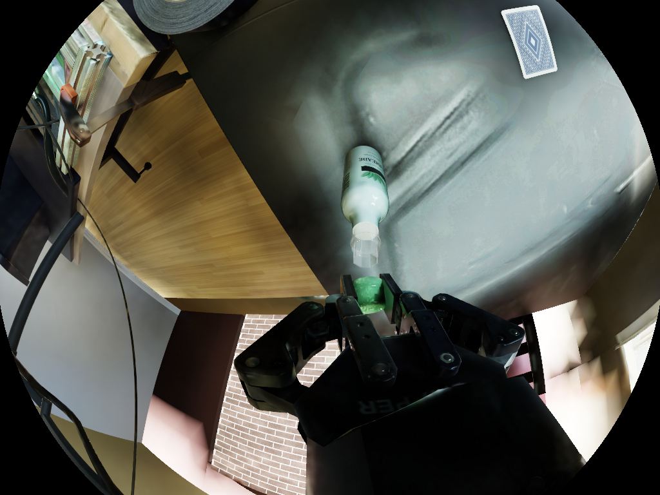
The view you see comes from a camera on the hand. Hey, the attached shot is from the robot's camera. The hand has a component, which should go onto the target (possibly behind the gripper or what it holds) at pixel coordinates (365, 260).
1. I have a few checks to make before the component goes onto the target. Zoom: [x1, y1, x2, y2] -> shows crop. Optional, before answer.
[330, 220, 430, 320]
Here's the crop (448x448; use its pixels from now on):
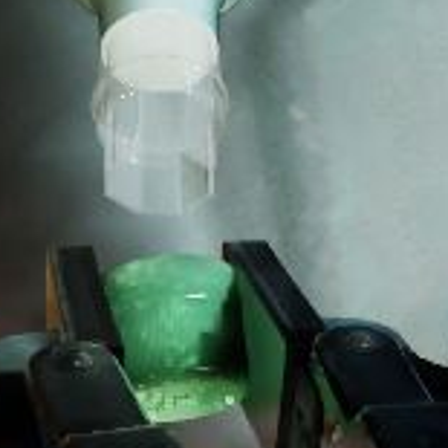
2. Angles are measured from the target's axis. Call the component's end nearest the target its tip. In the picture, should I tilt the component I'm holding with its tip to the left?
No
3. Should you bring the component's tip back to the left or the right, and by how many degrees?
The right, 7.6°
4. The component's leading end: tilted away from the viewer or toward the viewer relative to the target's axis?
Toward
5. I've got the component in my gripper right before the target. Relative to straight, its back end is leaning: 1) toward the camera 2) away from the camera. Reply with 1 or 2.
2
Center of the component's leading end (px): (160,286)
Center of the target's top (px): (160,181)
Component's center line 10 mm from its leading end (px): (168,344)
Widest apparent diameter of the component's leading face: 155 px
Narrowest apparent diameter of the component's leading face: 58 px
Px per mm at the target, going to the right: 5.7
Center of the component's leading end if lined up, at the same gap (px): (159,287)
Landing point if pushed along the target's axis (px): (160,180)
